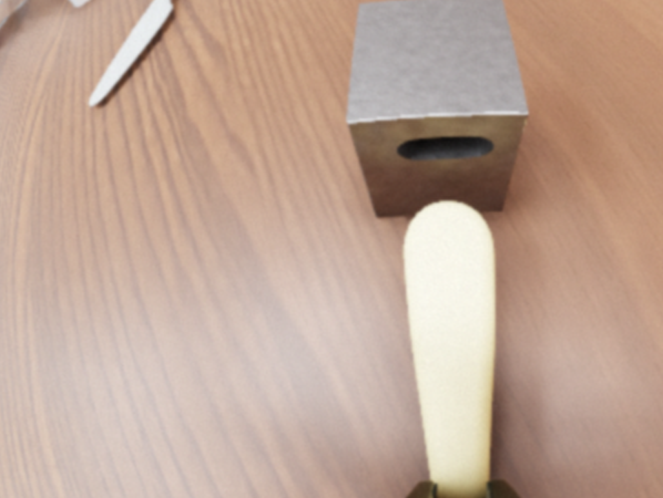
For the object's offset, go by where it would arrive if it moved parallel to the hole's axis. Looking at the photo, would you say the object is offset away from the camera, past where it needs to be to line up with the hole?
Yes
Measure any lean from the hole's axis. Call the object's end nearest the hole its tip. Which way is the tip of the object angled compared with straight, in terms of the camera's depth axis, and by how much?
Toward the camera, 3°
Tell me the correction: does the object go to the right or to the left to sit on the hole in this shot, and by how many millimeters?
To the right, 0.8 millimeters
